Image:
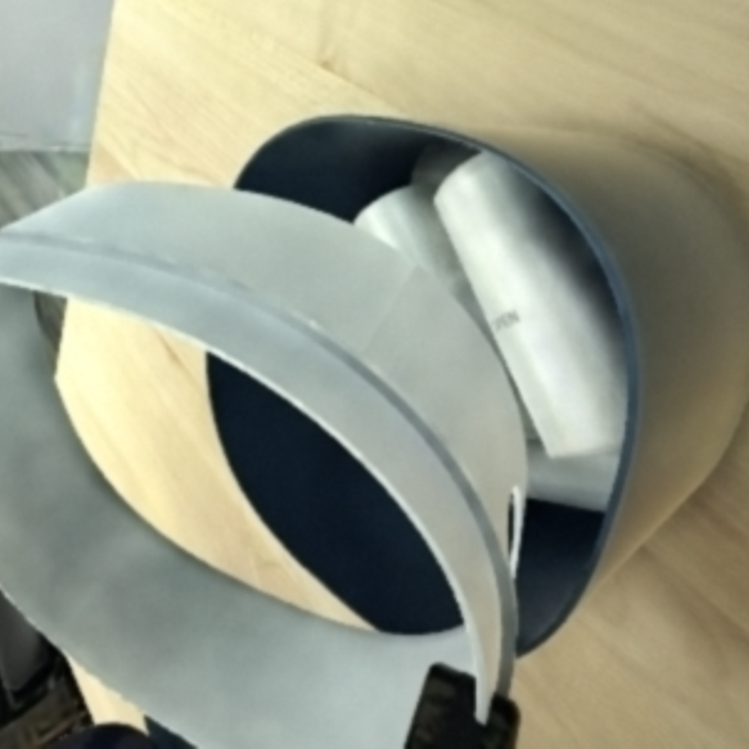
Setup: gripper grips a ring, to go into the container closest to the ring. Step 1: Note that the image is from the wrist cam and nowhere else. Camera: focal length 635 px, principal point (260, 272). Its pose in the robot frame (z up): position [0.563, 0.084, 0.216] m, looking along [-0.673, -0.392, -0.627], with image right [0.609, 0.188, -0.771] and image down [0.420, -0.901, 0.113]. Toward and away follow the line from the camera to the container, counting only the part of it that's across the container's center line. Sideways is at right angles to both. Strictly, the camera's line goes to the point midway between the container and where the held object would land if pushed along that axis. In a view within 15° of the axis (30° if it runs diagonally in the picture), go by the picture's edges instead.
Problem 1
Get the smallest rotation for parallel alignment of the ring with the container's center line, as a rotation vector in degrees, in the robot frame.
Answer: [-14, -24, 0]

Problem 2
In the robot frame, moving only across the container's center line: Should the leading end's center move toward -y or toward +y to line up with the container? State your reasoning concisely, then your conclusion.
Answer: Move toward the bottom of the picture ≈ -4.0 mm, along [0.72, -0.70, 0.00]
Move further from the camera ≈ -7.8 mm, along [-0.70, -0.72, 0.00]
y: -4.0 × -0.7 + -7.8 × -0.72 = 8.4 mm
So: +y

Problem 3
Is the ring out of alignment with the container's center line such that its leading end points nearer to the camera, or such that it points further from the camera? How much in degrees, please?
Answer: further, 7 degrees

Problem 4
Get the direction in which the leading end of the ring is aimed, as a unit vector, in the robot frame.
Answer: [-0.40, 0.23, -0.89]

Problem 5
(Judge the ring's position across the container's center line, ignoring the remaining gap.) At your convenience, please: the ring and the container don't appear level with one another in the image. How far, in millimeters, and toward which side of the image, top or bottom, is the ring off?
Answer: Toward the bottom, 4.0 mm

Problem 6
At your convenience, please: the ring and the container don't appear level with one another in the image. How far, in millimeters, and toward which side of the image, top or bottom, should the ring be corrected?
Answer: Toward the top, 4.0 mm

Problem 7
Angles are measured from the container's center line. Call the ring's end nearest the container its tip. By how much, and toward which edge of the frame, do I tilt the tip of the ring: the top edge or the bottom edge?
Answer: 27° toward the bottom edge

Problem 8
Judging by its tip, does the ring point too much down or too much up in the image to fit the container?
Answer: up

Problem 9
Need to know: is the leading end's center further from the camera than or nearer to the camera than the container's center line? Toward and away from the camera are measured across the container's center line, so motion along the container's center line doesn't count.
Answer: further

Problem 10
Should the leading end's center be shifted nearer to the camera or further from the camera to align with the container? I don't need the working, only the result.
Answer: nearer
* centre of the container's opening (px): (354, 377)
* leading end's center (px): (241, 431)
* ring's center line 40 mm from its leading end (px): (137, 569)
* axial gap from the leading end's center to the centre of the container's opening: 33.7 mm
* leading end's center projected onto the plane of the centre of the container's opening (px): (339, 398)
